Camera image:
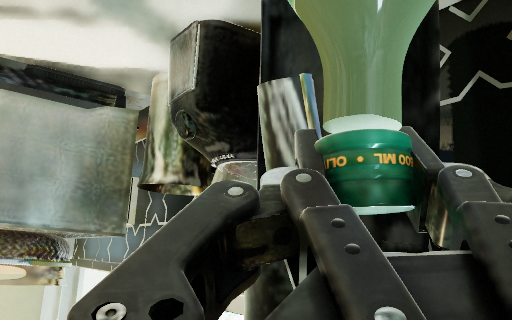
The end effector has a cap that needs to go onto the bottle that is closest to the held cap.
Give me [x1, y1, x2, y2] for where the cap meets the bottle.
[290, 90, 450, 250]
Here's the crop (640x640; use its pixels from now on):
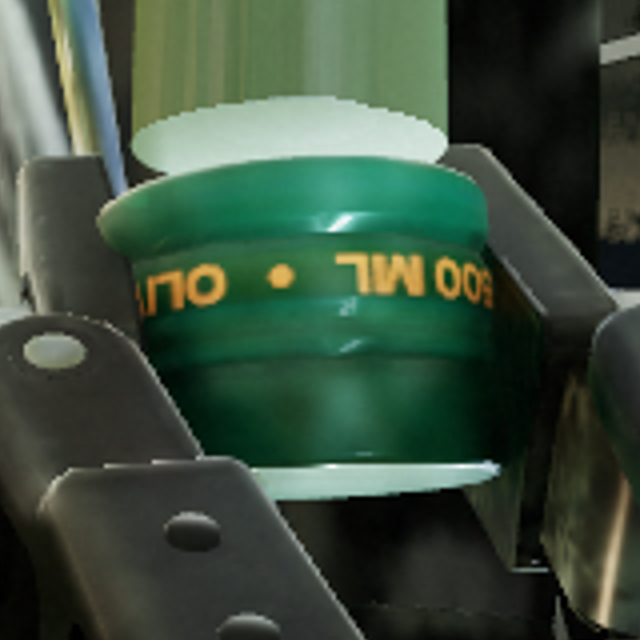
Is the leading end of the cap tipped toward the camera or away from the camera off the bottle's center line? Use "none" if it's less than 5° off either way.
none
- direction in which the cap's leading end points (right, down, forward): [-0.02, -0.98, 0.20]
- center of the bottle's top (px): (286, 148)
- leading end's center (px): (284, 201)
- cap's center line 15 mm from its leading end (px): (298, 382)
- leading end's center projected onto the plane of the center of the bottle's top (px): (285, 149)
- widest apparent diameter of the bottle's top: 316 px
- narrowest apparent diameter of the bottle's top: 87 px
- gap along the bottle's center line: 4.4 mm
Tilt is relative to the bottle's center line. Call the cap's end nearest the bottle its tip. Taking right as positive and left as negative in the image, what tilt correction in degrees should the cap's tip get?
4.4°
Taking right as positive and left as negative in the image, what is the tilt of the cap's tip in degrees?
-4.4°
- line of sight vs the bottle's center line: 73.5°
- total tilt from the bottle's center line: 4.7°
